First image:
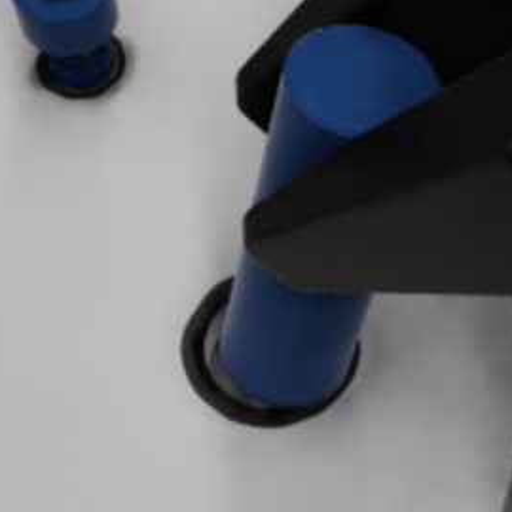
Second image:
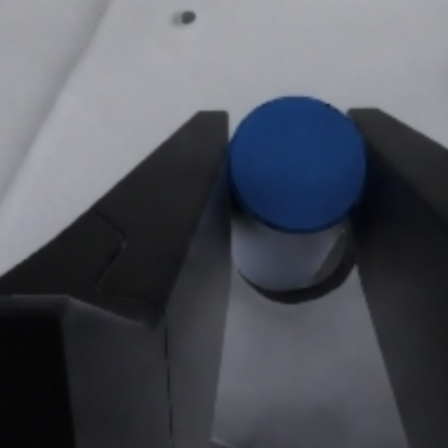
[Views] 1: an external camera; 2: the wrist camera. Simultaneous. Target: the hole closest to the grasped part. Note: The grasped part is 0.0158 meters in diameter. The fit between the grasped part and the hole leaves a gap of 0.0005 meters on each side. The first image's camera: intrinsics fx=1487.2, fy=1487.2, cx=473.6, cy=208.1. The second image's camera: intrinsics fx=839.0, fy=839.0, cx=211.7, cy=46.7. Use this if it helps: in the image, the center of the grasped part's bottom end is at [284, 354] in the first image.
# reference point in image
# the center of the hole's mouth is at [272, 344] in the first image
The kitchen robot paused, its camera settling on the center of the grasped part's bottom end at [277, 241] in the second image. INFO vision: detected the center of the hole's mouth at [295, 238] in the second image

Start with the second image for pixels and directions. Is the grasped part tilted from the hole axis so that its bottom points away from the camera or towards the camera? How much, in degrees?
away, 13°
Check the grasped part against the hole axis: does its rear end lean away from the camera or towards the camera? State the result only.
towards
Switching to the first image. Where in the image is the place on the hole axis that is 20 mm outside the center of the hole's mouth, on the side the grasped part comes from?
[267, 274]
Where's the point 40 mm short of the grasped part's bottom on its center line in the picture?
[346, 140]
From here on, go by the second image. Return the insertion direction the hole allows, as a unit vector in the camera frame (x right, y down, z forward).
[0.20, 0.55, 0.81]
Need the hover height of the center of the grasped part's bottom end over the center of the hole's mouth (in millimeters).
2.7 mm
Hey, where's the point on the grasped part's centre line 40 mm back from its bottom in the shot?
[292, 182]
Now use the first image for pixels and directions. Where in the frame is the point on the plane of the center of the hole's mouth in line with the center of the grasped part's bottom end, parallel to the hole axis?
[284, 363]
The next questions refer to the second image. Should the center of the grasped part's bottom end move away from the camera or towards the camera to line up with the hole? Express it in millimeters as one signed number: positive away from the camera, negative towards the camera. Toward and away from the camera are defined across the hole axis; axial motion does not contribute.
0.6
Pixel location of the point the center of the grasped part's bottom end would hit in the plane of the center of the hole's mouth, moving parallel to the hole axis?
[279, 247]
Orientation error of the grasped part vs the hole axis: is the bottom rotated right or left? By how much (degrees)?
left, 7°
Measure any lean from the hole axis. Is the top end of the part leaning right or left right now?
Right
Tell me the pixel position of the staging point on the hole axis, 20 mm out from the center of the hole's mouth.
[278, 189]
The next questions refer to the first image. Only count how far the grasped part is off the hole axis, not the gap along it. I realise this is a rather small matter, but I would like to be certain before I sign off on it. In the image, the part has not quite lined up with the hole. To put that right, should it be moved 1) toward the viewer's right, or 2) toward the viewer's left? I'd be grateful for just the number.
2
